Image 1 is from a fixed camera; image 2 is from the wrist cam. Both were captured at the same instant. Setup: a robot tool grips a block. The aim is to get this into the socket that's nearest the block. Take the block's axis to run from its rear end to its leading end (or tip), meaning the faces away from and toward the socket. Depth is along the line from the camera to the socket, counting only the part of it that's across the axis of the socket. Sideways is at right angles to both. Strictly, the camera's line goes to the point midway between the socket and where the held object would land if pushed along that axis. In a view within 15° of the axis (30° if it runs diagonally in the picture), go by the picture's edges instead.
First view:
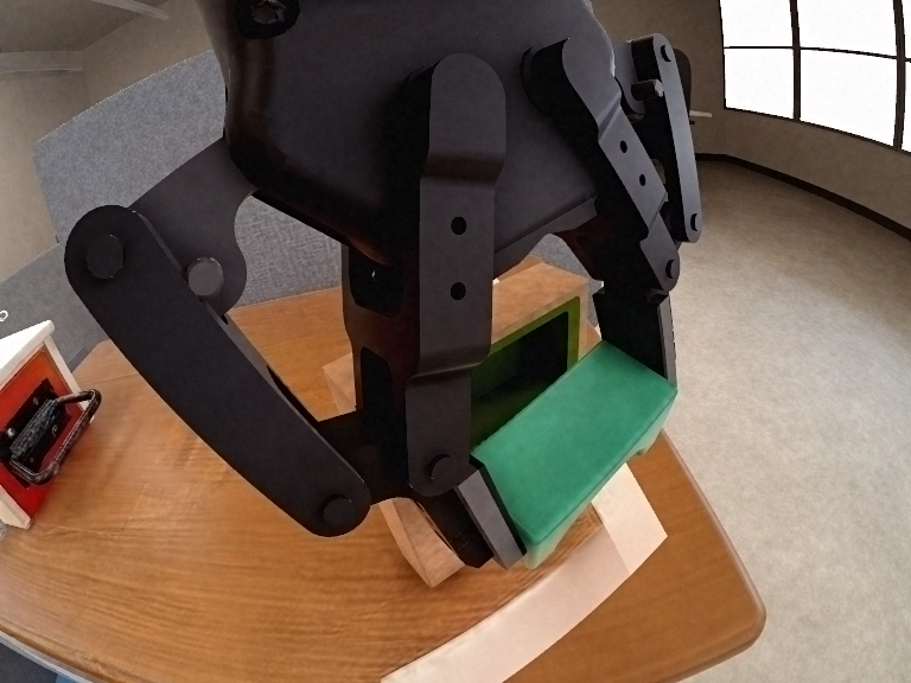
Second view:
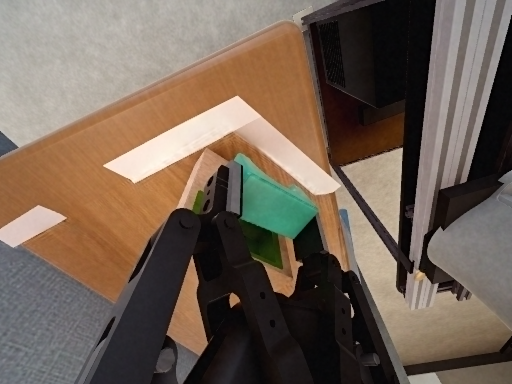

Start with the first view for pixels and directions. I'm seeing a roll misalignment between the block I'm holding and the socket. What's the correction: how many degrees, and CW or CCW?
9° CW

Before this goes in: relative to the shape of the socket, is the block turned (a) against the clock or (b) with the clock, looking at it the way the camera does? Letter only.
a

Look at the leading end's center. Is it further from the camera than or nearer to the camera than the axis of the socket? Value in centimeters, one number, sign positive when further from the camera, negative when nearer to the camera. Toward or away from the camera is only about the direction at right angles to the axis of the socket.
0.21

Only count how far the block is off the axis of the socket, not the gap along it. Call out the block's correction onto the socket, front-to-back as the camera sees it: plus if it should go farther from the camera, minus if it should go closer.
-2.1 mm

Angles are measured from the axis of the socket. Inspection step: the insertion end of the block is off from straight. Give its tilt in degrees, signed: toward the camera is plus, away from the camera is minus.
9°

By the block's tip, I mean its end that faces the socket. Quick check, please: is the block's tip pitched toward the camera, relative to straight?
Yes

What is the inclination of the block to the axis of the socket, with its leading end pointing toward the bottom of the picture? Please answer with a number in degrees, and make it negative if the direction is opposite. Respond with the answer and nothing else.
-5

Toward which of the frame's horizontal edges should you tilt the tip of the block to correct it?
Toward the bottom edge
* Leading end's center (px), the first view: (535,423)
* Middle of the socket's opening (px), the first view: (505,389)
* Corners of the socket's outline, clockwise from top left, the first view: (414,398), (568,309), (566,381), (434,473)
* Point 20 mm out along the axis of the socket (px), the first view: (552,419)
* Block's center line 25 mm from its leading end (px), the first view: (599,475)
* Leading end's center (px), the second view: (255,214)
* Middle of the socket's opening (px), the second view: (240,229)
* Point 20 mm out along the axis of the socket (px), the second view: (258,212)
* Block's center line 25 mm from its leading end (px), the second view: (276,186)
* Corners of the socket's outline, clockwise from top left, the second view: (206,196), (271,231), (276,263), (197,227)
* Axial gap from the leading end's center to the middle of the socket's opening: 1.48 cm
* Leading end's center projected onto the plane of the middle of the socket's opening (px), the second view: (242,226)
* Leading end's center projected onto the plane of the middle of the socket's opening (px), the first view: (501,400)

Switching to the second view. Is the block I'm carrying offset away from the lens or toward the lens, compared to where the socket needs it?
It's offset away from the lens.

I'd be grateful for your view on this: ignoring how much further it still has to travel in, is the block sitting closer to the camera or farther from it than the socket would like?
farther
